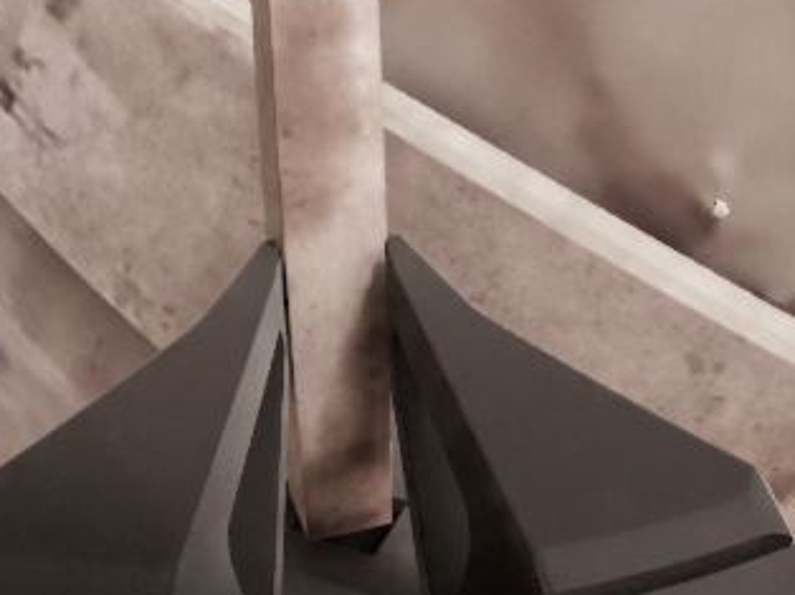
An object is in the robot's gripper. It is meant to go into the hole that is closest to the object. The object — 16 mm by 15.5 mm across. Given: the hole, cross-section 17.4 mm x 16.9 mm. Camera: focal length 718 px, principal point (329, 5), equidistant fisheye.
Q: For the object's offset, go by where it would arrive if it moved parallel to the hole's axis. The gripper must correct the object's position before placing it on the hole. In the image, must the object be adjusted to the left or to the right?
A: To the right
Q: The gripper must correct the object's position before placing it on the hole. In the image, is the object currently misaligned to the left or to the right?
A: To the left
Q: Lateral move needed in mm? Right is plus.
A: 2.1 mm
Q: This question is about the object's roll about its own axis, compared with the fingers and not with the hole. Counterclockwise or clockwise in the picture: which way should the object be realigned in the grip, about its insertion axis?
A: clockwise
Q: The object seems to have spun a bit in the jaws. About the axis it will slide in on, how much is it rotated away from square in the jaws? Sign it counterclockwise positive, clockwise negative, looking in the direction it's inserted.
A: 15°
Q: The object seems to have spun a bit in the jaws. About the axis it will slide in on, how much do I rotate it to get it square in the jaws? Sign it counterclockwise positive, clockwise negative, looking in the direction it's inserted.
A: -15°
